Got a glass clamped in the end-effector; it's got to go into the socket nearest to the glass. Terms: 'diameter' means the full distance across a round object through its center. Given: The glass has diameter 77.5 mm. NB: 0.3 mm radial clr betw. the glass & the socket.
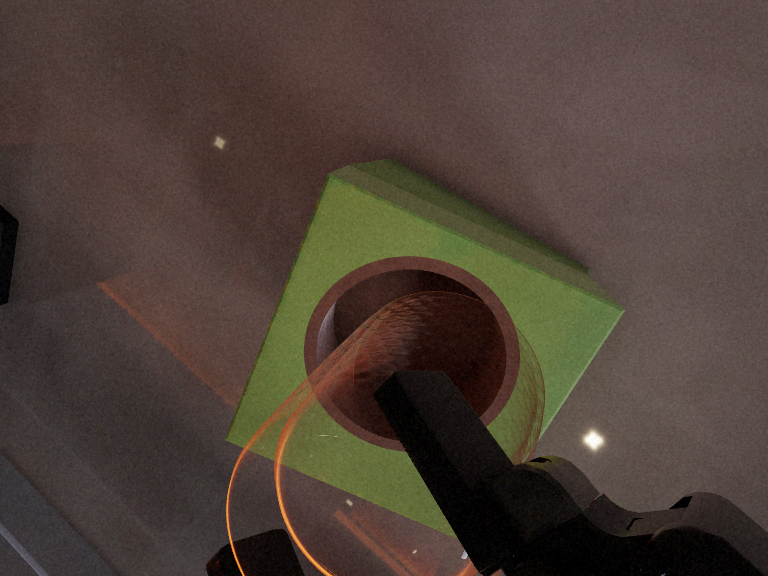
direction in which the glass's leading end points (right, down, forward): [0.33, -0.17, 0.93]

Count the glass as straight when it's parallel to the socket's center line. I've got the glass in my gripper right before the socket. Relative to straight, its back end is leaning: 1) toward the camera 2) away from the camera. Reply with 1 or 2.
1

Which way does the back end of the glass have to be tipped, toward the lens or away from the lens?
Away from the lens
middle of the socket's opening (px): (409, 360)

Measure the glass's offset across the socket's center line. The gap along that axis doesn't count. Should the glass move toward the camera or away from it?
toward
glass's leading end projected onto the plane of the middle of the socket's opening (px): (439, 374)
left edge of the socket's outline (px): (316, 357)
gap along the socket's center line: 11.6 mm

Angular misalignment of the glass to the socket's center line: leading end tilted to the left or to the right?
right

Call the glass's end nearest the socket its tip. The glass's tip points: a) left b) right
b
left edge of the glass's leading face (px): (348, 376)
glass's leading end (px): (440, 388)
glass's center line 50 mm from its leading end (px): (403, 450)
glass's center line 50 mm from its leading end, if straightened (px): (444, 474)
